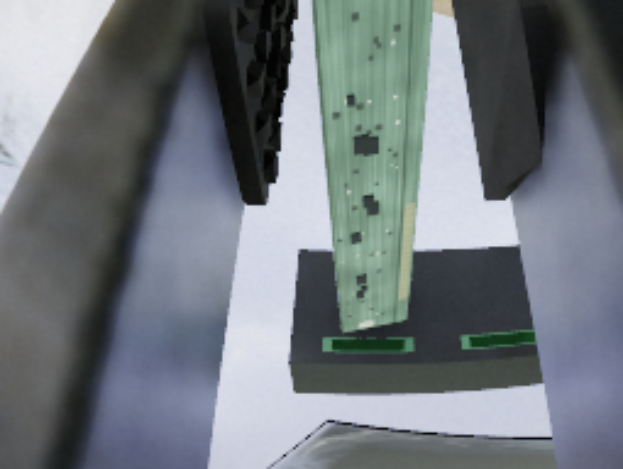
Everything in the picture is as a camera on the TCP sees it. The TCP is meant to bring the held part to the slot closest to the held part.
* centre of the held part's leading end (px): (374, 325)
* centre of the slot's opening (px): (368, 345)
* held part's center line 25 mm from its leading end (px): (374, 292)
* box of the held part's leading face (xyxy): [341, 316, 406, 332]
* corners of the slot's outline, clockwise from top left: (331, 339), (404, 339), (405, 350), (330, 350)
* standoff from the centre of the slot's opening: 13.2 mm
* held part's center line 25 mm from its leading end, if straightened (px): (375, 282)
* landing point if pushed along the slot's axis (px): (373, 344)
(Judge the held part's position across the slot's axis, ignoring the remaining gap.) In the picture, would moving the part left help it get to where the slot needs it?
Yes
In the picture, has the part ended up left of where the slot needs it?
No
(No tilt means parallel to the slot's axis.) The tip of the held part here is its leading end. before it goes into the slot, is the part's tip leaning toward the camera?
no
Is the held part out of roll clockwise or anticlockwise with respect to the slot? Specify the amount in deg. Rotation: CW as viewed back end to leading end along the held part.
13° anticlockwise
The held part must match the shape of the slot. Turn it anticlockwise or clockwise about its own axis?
clockwise
